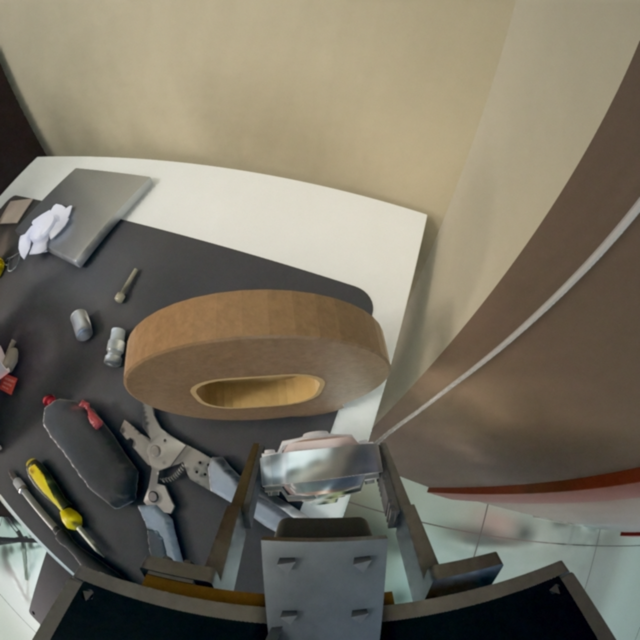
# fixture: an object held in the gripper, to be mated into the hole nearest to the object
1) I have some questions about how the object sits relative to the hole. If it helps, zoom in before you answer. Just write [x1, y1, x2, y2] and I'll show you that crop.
[130, 290, 470, 630]
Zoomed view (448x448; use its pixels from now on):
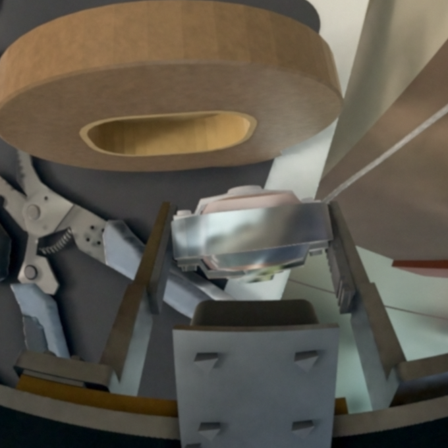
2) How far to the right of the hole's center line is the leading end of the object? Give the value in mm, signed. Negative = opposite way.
28.1
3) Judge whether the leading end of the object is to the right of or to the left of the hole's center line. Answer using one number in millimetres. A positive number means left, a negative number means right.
-28.1
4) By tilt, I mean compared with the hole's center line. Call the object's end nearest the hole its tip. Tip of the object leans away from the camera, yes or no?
Yes
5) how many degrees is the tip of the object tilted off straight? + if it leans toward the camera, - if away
-2°
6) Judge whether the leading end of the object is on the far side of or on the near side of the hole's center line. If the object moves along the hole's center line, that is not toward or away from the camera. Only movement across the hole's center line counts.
far side
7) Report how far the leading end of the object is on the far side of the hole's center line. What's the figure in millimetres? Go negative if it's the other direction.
4.8
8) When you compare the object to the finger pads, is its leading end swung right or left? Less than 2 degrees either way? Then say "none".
left
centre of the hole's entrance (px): [169, 137]
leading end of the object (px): [244, 188]
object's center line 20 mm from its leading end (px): [250, 237]
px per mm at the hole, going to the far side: 0.7
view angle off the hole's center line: 74 degrees
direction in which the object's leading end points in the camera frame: [-0.12, -0.86, 0.50]
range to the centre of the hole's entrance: 17.8 cm
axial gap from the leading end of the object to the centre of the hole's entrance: 23.5 mm
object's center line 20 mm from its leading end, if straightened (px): [250, 237]
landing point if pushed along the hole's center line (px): [237, 134]
